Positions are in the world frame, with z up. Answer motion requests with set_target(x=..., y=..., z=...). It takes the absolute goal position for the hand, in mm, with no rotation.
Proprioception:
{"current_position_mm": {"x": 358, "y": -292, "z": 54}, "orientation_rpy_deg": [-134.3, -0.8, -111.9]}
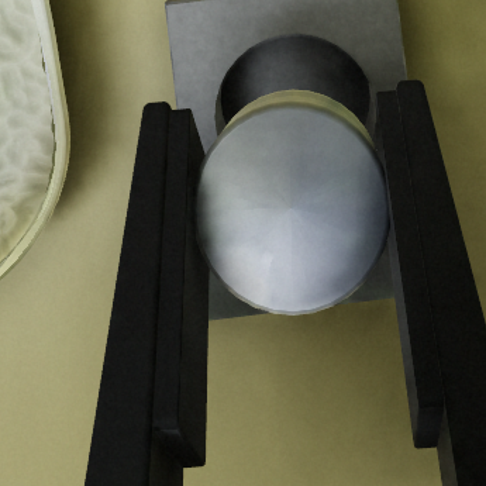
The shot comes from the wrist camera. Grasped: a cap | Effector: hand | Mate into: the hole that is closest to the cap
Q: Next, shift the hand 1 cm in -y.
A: set_target(x=358, y=-302, z=54)

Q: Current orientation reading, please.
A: [-134.3, -0.8, -111.9]
